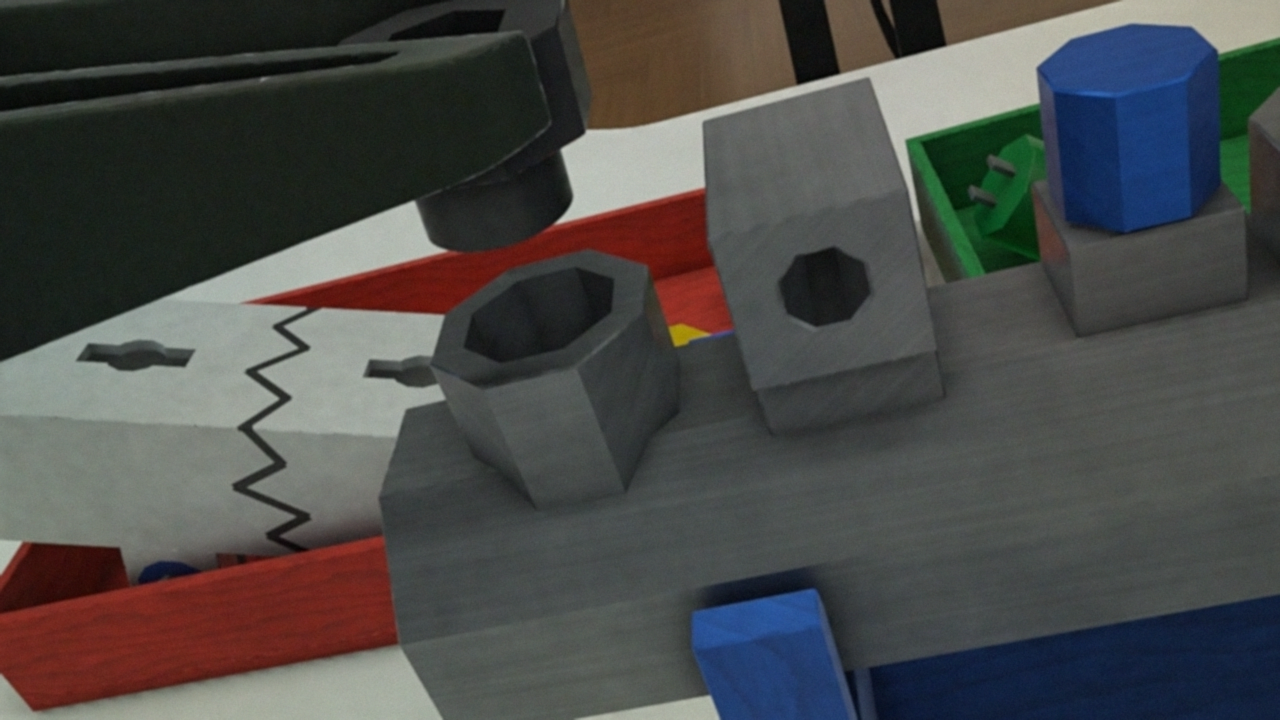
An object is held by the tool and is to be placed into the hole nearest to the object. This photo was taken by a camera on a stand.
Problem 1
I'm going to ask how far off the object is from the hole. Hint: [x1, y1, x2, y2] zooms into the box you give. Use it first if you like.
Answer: [330, 0, 790, 460]
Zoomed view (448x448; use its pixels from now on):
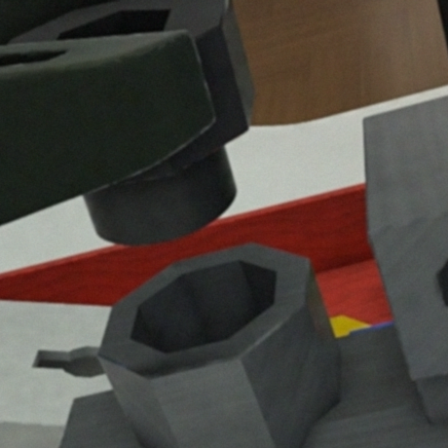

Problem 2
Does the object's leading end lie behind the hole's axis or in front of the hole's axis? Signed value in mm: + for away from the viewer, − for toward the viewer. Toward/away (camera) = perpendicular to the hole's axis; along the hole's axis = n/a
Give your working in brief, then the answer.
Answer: Lower end at [166, 209], hole at [204, 304]
Gap along the axis ≈ 13.5 mm
Pushed straight in, it lands at [205, 306]
Its miss has a component of 2.1 px toward the viewer
Scale that way ≈ 4.02 px/mm
Offset = 2.1 / 4.02 = 0.5 mm
So: -0.5

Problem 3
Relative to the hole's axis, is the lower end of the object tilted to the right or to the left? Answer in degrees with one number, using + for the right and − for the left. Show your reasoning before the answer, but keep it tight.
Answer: Lower end at [166, 209]
20 mm back along its center line: [112, 41]
If it were straight, that would be at [100, 45]
The difference has a component of 12.9 px to the right
At about 9.57 px/mm, that's 12.9 / 9.57 = 1.3 mm
Its upper end leans asin(1.3 / 20) = 4° that way, so its lower end points to the left
So: -4

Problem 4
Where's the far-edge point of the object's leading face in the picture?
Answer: [155, 182]

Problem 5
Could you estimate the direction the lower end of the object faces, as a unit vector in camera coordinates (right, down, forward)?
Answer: [0.22, 0.81, 0.54]

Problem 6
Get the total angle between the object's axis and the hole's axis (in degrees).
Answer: 4°
